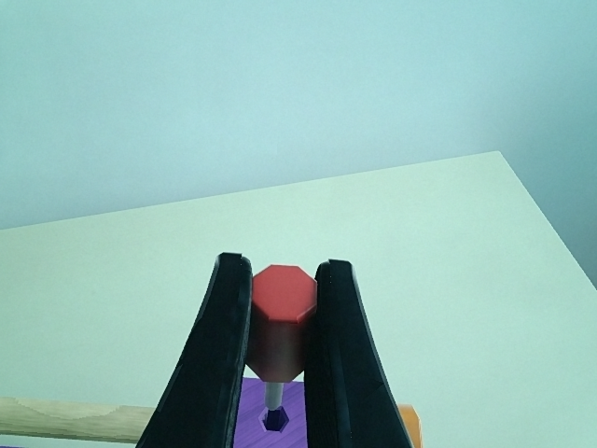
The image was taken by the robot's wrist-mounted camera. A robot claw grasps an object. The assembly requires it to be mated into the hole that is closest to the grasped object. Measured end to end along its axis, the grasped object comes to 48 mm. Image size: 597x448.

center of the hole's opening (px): [273, 418]
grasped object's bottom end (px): [272, 406]
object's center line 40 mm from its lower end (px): [281, 314]
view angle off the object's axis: 25°
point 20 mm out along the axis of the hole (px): [278, 388]
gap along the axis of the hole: 12.5 mm
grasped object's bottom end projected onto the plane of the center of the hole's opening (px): [269, 425]
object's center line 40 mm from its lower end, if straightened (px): [283, 326]
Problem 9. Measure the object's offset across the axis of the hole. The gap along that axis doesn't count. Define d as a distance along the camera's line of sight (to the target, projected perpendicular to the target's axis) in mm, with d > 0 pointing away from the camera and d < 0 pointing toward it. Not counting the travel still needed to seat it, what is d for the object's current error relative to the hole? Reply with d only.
-1.8
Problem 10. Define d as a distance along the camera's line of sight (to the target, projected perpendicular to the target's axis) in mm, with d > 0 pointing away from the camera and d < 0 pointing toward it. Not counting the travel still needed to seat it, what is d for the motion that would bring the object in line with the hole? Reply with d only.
1.8
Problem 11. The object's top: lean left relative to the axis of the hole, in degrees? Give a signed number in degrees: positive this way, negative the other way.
1
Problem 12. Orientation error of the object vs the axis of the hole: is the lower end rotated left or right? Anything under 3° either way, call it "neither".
neither
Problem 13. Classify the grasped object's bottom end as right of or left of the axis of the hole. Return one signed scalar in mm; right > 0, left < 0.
-0.9
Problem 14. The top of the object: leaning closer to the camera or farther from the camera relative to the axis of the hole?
farther
